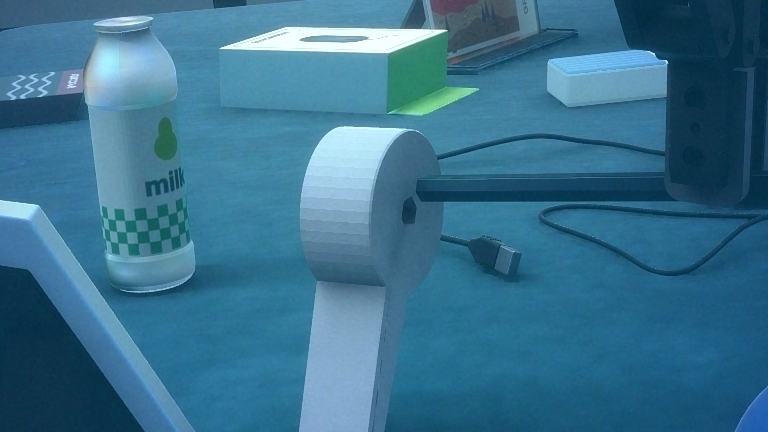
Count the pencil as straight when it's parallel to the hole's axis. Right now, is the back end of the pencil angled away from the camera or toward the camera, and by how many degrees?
Toward the camera, 7.4 degrees

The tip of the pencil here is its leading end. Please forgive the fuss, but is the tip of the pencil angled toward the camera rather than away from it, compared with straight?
No

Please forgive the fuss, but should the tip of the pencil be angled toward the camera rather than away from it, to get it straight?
Yes

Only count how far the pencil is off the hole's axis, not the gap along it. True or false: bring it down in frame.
True

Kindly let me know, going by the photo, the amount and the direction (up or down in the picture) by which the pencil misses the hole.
Up, 7.9 mm

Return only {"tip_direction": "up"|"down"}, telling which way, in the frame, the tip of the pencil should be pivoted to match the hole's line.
{"tip_direction": "up"}

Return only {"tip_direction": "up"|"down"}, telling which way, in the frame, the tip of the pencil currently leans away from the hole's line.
{"tip_direction": "down"}

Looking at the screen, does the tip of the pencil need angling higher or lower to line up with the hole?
Higher

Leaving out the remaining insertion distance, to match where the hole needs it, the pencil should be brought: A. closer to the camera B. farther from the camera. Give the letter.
B

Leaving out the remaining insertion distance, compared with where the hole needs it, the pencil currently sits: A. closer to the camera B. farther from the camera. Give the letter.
A

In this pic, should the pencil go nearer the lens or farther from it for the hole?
Farther
